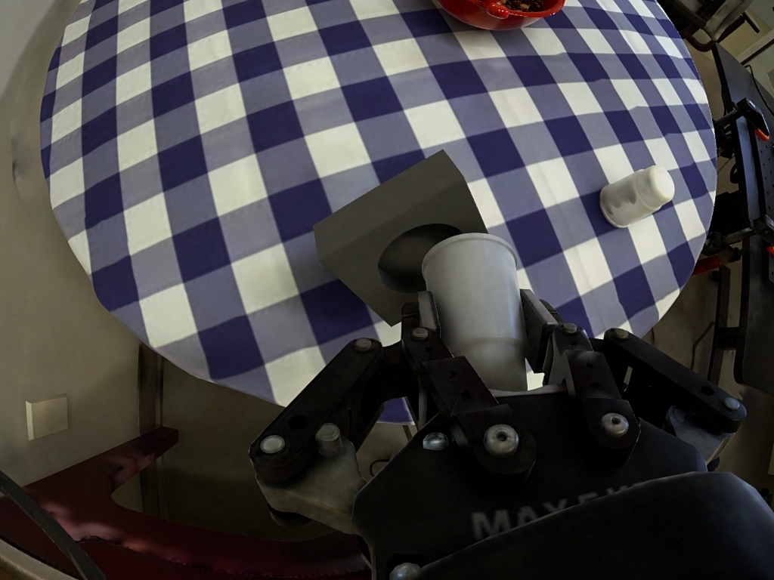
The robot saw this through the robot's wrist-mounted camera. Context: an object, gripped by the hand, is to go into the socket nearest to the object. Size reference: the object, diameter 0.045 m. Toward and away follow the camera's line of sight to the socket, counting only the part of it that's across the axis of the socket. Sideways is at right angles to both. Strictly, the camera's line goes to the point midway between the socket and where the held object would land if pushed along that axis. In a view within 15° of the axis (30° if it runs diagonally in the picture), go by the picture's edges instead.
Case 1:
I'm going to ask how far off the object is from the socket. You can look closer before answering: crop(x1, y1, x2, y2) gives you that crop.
crop(290, 110, 630, 450)
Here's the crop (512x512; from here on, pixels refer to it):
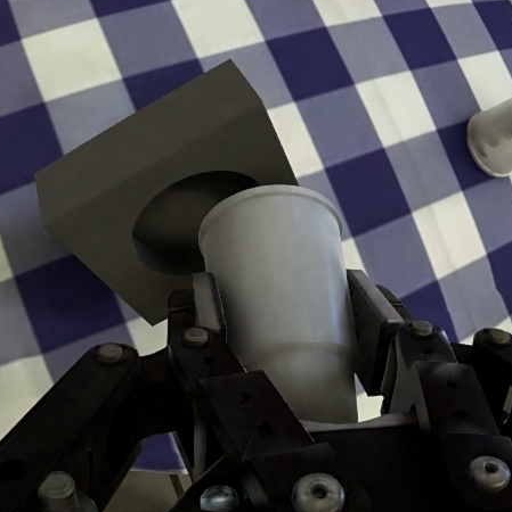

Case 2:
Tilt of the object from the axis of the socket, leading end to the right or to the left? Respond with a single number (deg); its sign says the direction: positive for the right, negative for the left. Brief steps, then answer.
Leading end at (270, 233)
50 mm back along its center line: (289, 381)
If it were straight, that would be at (338, 366)
The difference has a component of 51.1 px to the left
At about 3.75 px/mm, that's 51.1 / 3.75 = 13.6 mm
Its rear end leans asin(13.6 / 50) = 16° that way, so its leading end points to the right
Answer: 16

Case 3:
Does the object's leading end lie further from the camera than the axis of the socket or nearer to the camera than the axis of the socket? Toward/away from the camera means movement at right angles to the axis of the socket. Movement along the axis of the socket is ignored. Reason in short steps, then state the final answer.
Leading end at (270, 233), socket at (202, 227)
Gap along the axis ≈ 15.9 mm
Pushed straight in, it lands at (251, 199)
Its miss has a component of 2.7 px nearer to the camera
Scale that way ≈ 1.98 px/mm
Offset = 2.7 / 1.98 = 1.4 mm
Answer: nearer
